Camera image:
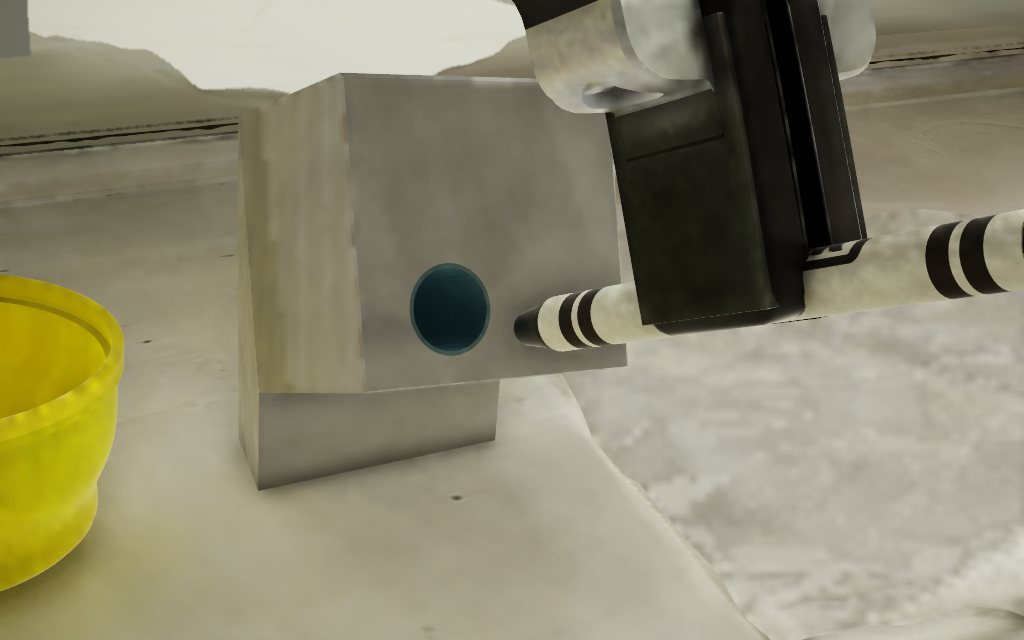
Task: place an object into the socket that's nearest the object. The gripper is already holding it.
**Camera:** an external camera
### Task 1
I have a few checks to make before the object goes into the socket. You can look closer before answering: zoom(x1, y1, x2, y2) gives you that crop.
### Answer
zoom(370, 120, 730, 480)
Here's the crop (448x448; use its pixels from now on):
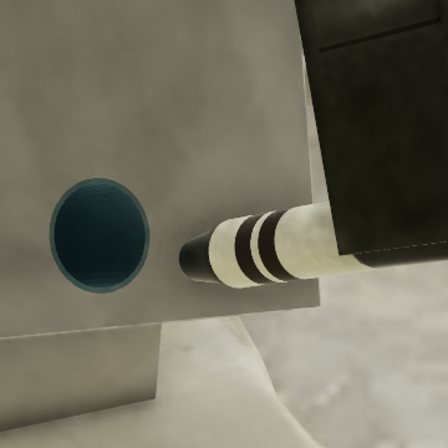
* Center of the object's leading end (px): (191, 260)
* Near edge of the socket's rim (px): (54, 239)
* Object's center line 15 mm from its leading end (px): (271, 247)
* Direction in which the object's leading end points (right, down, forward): [-0.58, 0.10, 0.81]
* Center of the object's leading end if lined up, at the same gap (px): (145, 231)
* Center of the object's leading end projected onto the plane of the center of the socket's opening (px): (144, 263)

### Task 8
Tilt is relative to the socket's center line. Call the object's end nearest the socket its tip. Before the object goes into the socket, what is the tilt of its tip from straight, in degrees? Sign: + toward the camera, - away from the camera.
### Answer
+4°

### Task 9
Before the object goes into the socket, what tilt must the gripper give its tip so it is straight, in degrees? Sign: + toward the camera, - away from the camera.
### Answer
-4°

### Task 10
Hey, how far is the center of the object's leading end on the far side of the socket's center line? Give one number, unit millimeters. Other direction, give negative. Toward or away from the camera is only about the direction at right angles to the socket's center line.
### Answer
5.9

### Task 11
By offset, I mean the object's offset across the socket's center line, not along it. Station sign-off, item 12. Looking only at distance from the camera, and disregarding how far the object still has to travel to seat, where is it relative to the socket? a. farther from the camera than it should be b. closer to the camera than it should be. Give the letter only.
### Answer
a

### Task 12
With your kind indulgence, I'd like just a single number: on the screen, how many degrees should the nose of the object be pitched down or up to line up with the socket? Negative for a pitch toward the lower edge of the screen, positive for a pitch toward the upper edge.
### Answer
+3°

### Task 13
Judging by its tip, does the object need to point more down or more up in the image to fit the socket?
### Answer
up
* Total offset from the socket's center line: 7.0 mm
